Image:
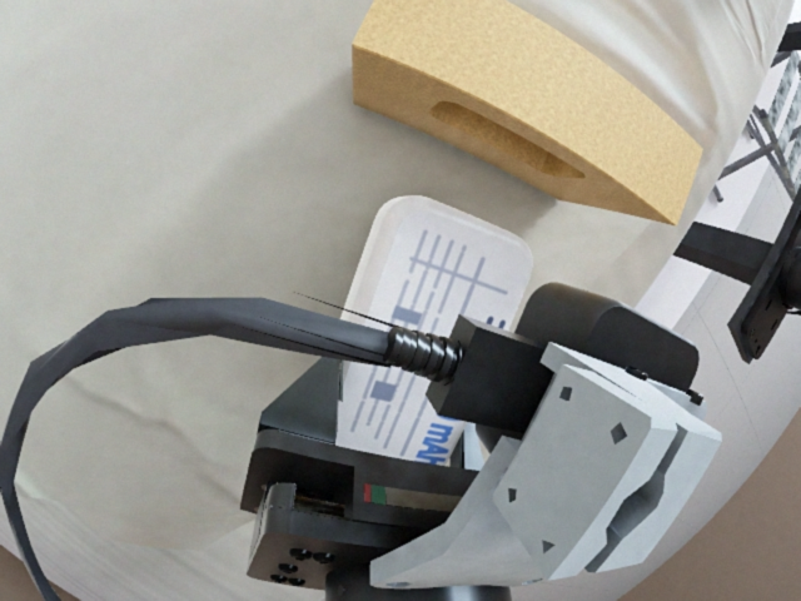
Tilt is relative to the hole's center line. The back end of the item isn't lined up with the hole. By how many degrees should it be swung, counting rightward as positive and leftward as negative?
-3°

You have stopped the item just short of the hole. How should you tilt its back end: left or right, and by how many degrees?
Left, 3°

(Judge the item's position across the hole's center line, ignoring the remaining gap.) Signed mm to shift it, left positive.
-4.5 mm

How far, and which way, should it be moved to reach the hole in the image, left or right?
4.5 mm right

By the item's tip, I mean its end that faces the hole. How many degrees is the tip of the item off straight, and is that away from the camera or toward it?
5°, away from the camera

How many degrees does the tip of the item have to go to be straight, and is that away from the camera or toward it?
5°, toward the camera
